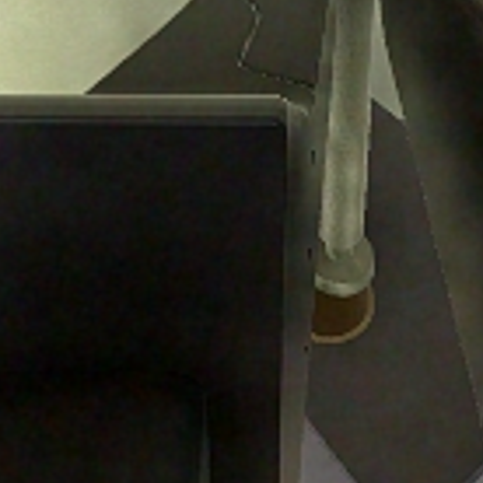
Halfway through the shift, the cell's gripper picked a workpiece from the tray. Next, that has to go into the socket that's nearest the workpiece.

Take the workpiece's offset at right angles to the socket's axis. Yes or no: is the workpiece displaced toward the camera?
No
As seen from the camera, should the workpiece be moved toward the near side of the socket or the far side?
near
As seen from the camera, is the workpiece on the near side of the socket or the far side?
far
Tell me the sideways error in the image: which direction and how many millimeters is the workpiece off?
Right, 2 mm
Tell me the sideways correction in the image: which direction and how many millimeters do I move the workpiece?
Left, 2 mm
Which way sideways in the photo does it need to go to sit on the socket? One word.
left
